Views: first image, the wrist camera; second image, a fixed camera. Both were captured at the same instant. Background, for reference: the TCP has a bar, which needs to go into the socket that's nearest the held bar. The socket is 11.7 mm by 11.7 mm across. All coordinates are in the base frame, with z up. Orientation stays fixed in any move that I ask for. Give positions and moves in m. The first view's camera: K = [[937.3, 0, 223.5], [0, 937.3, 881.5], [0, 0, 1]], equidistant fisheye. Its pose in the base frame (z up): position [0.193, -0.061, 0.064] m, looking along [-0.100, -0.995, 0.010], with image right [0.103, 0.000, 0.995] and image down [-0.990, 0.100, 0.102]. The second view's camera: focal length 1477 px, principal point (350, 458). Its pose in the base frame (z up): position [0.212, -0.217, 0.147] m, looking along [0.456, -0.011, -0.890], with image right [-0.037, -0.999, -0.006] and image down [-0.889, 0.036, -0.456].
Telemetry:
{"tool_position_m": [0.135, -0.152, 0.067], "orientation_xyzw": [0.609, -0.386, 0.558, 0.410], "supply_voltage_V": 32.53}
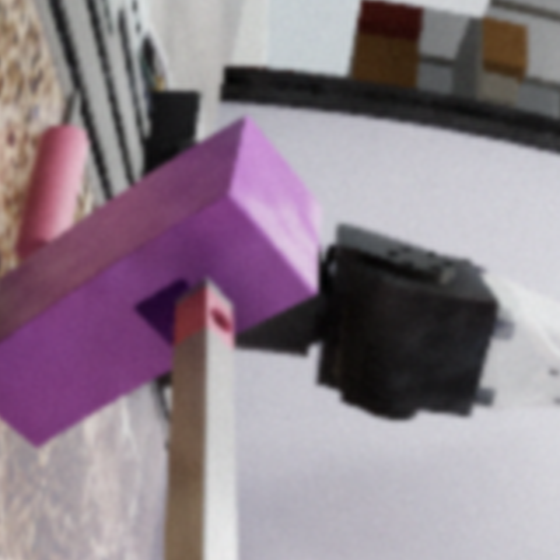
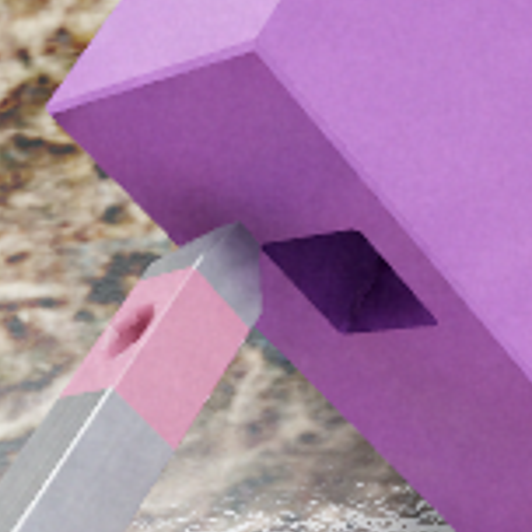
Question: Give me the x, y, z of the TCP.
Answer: [0.135, -0.152, 0.067]
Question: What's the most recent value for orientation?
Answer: [0.609, -0.386, 0.558, 0.410]
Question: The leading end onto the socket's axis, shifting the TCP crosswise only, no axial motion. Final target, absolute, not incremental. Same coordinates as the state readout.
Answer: [0.131, -0.159, 0.062]
